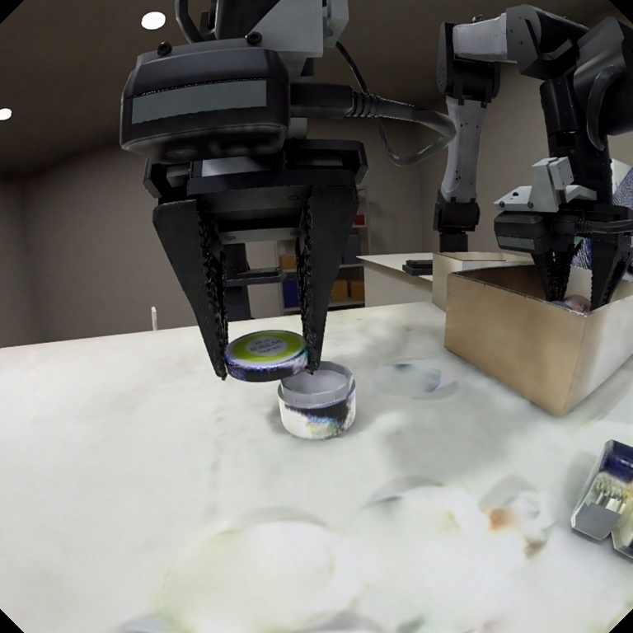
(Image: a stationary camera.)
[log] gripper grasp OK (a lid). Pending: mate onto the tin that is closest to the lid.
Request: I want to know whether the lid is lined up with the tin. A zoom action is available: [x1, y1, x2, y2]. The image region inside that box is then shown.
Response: [170, 260, 440, 530]
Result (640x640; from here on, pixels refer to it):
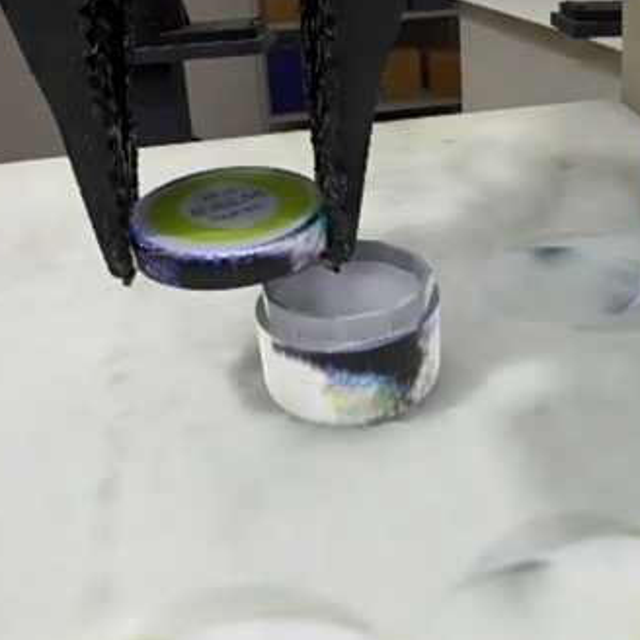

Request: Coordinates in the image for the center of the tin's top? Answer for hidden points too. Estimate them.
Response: [346, 275]

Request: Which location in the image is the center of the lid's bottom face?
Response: [230, 235]

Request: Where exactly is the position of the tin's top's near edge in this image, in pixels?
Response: [358, 319]

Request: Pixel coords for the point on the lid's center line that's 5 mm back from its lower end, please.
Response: [227, 213]

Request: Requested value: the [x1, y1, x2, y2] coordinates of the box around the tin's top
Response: [262, 239, 430, 319]

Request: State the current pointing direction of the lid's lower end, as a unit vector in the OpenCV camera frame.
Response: [0.03, 0.94, 0.35]

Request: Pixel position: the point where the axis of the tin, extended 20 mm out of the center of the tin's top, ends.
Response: [339, 185]

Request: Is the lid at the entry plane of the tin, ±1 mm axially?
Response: no

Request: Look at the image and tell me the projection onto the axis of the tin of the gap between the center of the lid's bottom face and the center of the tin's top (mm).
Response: 11 mm

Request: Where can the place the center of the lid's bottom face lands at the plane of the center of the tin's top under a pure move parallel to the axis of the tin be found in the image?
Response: [237, 285]

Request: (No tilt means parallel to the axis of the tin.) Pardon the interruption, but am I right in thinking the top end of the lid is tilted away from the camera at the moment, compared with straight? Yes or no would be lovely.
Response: No

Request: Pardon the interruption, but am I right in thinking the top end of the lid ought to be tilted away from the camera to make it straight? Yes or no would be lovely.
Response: Yes

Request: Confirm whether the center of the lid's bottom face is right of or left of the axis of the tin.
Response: left

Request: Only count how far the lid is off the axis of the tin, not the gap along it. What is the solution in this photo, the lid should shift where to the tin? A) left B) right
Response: B

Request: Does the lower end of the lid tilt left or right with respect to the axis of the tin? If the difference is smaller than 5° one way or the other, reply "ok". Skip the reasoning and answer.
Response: ok
